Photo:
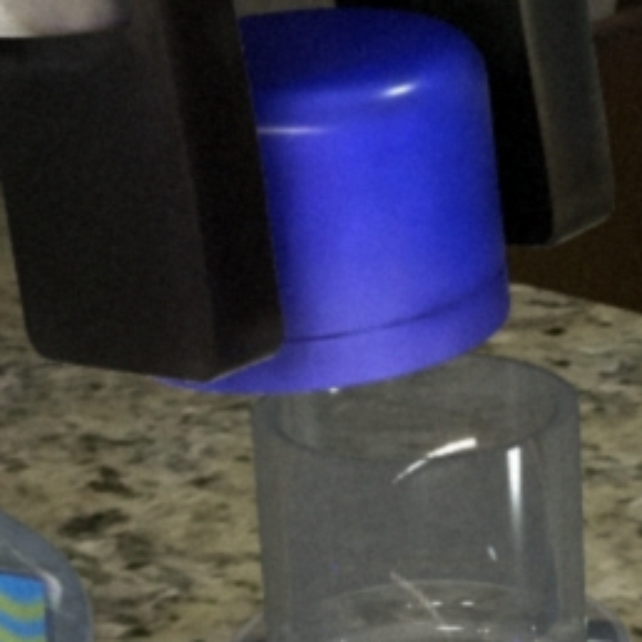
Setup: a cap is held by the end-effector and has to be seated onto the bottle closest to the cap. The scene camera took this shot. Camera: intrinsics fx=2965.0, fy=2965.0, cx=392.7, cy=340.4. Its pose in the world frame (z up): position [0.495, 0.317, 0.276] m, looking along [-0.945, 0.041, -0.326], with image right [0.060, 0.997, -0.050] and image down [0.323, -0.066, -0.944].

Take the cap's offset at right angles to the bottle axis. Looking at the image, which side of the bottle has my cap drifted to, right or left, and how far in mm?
Left, 7.4 mm

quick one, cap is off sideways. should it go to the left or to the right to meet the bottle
to the right
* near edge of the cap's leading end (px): (314, 393)
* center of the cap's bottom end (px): (314, 325)

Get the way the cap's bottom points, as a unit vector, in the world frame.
[0.00, 0.05, -1.00]

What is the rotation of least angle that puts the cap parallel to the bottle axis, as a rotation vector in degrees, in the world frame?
[-3, 0, 0]
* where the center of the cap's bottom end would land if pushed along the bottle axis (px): (318, 393)
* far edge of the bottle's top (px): (409, 351)

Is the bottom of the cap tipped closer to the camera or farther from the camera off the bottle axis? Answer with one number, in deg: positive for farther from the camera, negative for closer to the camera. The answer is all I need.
0.0

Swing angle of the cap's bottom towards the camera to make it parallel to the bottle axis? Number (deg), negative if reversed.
0.0

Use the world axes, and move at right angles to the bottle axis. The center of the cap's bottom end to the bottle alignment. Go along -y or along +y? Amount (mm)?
+y, 7.3 mm
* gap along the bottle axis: 5.6 mm

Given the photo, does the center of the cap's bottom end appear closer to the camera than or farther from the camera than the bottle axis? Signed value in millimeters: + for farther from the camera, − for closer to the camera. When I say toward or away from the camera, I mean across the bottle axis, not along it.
4.0

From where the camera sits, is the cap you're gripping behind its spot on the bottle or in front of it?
Behind
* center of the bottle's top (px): (415, 405)

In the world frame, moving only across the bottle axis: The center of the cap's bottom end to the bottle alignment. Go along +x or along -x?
+x
